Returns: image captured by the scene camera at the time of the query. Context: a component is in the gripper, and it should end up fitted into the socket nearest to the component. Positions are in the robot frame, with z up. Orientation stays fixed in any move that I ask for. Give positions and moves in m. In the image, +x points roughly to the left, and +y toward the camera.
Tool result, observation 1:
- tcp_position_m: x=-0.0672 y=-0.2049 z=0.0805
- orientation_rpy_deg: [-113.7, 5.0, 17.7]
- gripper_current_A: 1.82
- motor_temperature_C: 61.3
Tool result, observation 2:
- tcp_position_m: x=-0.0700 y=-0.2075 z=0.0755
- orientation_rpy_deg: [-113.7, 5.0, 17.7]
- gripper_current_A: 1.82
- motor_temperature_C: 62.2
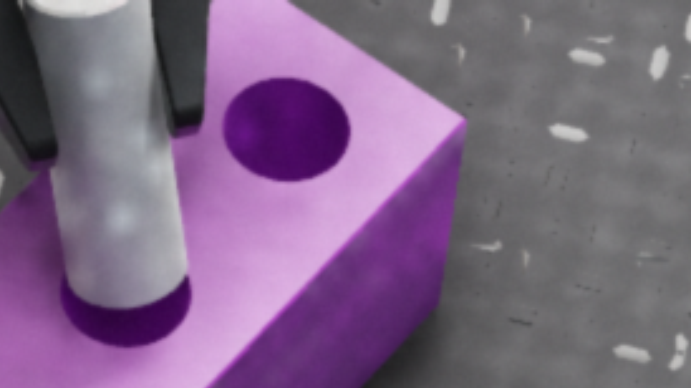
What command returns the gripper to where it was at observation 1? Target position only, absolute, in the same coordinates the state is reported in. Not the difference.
x=-0.0672 y=-0.2049 z=0.0805
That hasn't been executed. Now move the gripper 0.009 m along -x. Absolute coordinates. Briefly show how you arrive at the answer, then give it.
Now at x=-0.0700 y=-0.2075 z=0.0755
Move by x=-0.0090 y=0.0000 z=0.0000
x: -0.0700 - 0.0090 = -0.0790
y: -0.2075 + 0.0000 = -0.2075
z: 0.0755 + 0.0000 = 0.0755
So: x=-0.0790 y=-0.2075 z=0.0755
